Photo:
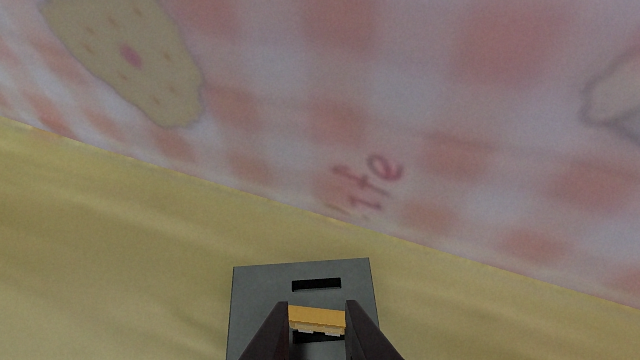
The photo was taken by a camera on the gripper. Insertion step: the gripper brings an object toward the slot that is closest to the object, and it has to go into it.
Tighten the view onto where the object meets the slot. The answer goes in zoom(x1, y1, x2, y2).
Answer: zoom(270, 260, 370, 360)
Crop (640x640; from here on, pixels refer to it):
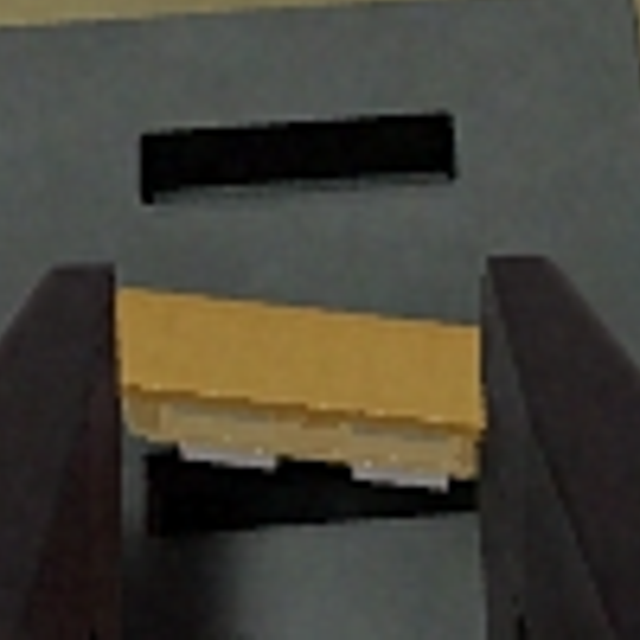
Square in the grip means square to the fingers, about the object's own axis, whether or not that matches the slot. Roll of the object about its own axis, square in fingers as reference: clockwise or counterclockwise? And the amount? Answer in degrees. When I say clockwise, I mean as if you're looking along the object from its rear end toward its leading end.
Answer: 8° clockwise
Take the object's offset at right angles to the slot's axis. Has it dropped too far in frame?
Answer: Yes
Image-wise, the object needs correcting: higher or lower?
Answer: Higher
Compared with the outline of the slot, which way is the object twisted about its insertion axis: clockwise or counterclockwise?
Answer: It's twisted clockwise.
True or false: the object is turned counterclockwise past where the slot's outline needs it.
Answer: False
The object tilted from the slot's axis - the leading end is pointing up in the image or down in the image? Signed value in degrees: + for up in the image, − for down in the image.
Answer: -3
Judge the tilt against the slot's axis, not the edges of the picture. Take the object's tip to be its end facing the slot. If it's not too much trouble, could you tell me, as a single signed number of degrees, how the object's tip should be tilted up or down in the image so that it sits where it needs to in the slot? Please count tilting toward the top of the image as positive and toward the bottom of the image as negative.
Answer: +3°
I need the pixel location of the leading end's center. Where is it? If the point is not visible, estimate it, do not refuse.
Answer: (315, 468)
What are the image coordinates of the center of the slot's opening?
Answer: (315, 481)
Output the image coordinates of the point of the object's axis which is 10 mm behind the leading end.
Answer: (309, 409)
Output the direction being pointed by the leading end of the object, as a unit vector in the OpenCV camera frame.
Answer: [0.03, 0.63, 0.78]
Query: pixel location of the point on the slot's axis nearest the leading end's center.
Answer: (312, 453)
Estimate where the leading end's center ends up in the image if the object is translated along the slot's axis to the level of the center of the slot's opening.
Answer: (318, 495)
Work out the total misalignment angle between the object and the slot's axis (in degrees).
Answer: 3
